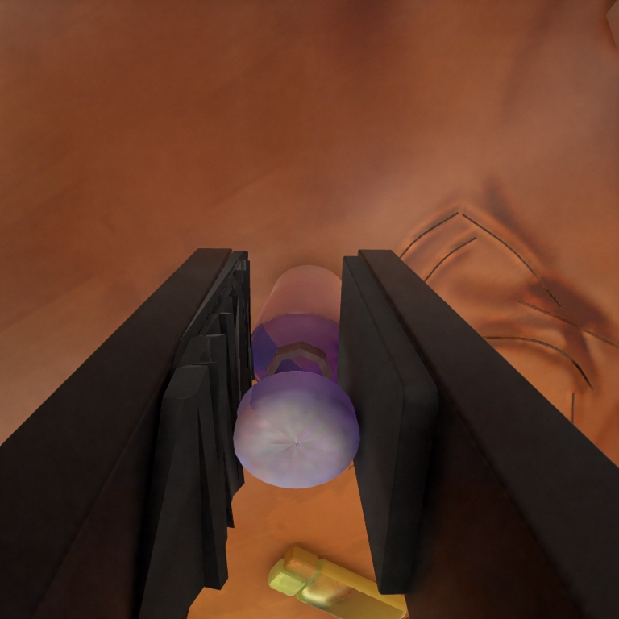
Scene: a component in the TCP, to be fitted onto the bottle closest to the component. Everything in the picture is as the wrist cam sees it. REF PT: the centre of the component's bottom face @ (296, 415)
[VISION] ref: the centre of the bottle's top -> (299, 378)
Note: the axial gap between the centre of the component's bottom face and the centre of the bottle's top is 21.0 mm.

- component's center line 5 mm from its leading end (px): (296, 434)
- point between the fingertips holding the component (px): (295, 320)
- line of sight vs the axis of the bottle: 30 degrees
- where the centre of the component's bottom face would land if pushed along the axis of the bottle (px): (304, 354)
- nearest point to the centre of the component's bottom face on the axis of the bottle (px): (289, 445)
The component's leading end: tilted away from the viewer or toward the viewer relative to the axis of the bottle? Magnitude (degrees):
4 degrees away
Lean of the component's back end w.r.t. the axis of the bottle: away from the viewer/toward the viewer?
toward
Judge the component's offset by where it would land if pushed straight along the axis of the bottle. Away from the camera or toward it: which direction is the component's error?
Toward the camera.
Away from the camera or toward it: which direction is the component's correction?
Away from the camera.
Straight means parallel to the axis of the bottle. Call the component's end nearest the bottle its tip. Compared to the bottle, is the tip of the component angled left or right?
Left.
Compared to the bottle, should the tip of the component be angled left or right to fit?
Right.
